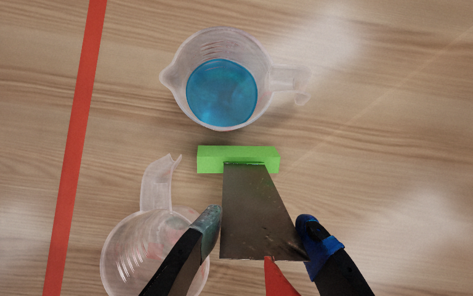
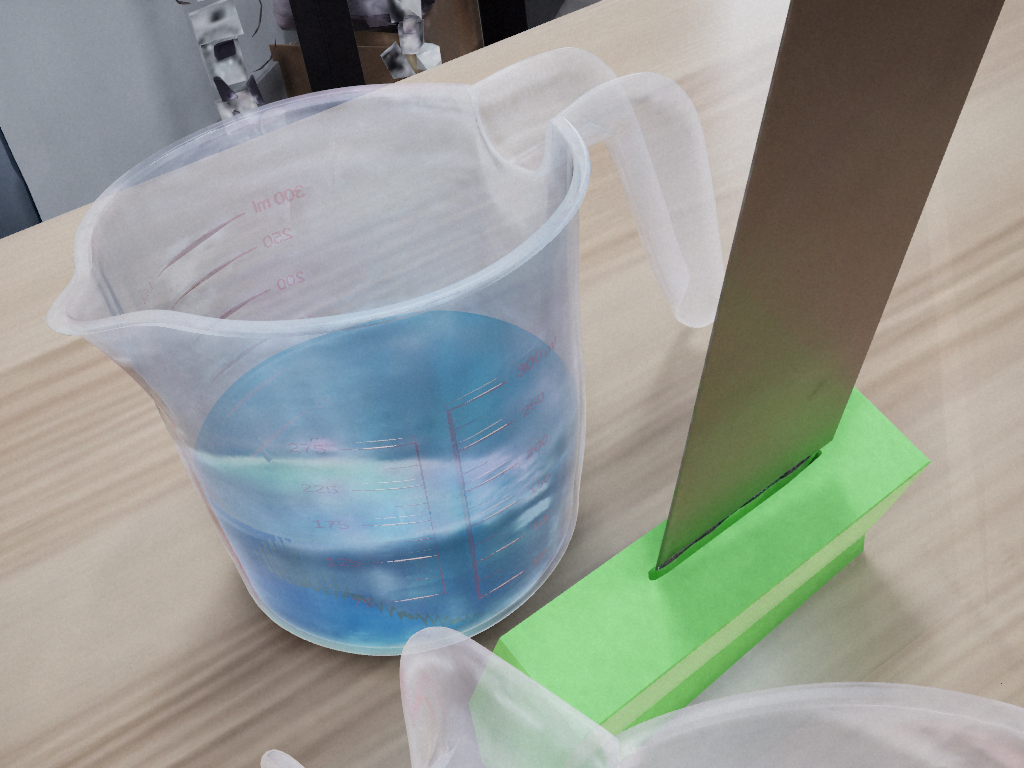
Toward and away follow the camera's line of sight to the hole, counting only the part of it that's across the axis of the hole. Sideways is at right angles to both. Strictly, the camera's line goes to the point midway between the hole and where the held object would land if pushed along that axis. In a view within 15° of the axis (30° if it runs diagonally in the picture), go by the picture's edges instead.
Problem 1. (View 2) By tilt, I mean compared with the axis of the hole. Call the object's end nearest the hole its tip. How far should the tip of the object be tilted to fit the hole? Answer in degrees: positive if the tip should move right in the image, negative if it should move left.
-10°
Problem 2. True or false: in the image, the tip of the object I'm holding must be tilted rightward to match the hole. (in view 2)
False
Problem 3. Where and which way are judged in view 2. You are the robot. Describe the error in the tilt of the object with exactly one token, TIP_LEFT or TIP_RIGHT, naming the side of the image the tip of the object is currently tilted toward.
TIP_RIGHT
